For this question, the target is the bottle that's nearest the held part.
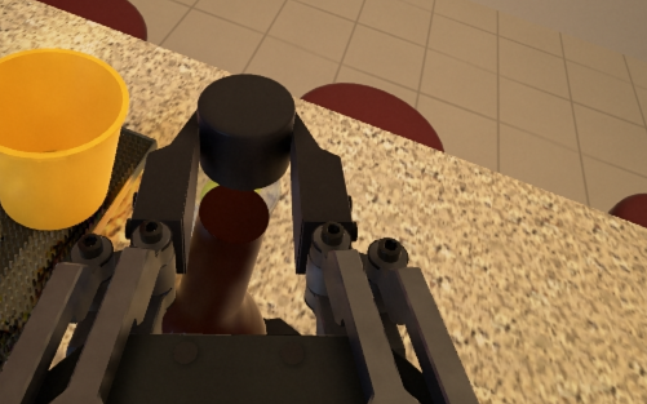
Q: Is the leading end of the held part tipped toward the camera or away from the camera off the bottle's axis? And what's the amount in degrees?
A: Toward, 2°
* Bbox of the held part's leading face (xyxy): [199, 125, 290, 190]
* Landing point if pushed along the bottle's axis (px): [227, 218]
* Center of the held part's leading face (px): [244, 155]
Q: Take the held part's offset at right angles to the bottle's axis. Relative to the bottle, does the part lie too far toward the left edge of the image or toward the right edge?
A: It lies too far toward the left edge.
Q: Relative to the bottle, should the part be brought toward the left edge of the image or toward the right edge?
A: It should be brought toward the right edge.
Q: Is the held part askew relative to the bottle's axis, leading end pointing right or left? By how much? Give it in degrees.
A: Right, 10°
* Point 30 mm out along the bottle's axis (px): [249, 161]
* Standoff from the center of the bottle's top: 37.3 mm
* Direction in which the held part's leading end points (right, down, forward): [-0.06, 0.78, 0.62]
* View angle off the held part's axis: 44°
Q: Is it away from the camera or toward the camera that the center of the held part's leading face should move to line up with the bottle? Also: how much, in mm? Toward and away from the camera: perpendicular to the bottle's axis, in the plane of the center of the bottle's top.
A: Away, 4.3 mm
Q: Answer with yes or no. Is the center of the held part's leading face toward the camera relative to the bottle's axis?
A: Yes
